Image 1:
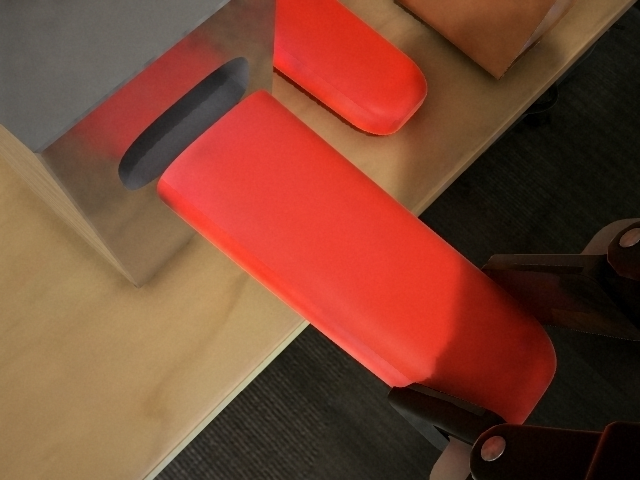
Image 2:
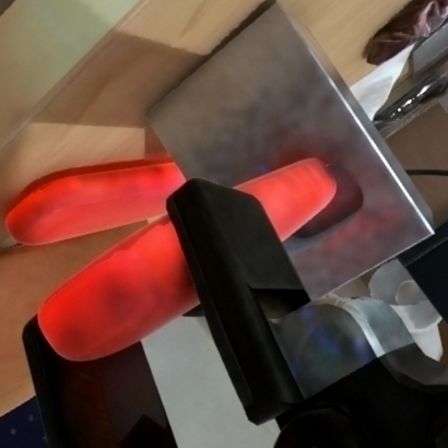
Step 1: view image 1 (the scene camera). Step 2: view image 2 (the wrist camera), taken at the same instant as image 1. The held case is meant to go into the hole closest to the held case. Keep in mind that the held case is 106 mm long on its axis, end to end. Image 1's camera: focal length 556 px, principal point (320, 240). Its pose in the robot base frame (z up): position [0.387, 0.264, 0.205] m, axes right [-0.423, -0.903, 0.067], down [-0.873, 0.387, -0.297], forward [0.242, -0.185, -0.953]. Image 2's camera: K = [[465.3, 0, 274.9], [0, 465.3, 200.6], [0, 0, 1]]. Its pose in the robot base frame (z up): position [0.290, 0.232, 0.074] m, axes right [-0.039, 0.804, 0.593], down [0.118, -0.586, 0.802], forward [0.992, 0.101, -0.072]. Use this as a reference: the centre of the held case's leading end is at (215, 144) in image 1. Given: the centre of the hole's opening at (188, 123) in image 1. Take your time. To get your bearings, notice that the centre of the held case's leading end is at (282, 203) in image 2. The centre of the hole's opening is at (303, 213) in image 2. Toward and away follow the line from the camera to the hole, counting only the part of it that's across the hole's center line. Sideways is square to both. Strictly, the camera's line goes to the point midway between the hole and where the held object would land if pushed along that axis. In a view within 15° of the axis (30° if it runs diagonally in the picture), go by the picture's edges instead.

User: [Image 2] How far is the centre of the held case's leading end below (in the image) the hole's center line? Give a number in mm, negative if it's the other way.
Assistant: -7.4

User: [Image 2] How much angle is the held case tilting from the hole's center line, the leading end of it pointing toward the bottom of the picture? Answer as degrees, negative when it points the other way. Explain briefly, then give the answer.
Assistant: Leading end at (282, 203)
50 mm back along its center line: (231, 232)
If it were straight, that would be at (229, 229)
The difference has a component of 4.0 px toward the bottom of the picture
At about 3.74 px/mm, that's 4.0 / 3.74 = 1.1 mm
Its back end leans asin(1.1 / 50) = 1° that way, so its leading end points toward the top of the picture
Answer: -1

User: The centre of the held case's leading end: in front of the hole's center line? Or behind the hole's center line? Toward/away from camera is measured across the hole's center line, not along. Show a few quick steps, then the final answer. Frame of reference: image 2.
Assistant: Image 2: leading end at (282, 203), hole at (303, 213)
Image 1: leading end at (215, 144), hole at (188, 123)
Let g be the gap along the axis, d the offset away from image 2's camera, and s the offset downward in image 2
s ≈ -7.4 mm
In image 2 it looks 4.4 mm out along the axis: 0.29 g + 0.95 d + 0.07 s = 4.4
In image 1 it looks 9.1 mm out along the axis: 0.9 g + 0.17 d - 0.4 s = 9.1
Solving: g = 6.2 mm, d = 3.3 mm
Answer: behind

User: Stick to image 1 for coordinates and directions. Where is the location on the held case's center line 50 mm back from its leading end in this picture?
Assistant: (354, 259)

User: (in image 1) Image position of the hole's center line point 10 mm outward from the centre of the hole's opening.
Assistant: (216, 146)

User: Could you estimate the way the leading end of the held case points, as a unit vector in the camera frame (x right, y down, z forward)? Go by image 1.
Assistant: [-0.76, -0.63, 0.16]

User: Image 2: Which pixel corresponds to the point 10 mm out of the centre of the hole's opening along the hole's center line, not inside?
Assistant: (297, 218)

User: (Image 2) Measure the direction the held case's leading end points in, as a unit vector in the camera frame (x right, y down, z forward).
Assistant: [0.28, -0.15, 0.95]

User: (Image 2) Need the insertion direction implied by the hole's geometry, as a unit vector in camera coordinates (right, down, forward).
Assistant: [0.30, -0.14, 0.94]

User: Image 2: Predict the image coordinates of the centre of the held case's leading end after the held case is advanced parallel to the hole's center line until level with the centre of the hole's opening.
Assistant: (287, 200)

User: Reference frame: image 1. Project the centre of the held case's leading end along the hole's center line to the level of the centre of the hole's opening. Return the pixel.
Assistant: (199, 131)

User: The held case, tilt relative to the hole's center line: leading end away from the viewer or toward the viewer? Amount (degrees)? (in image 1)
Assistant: away, 1 deg
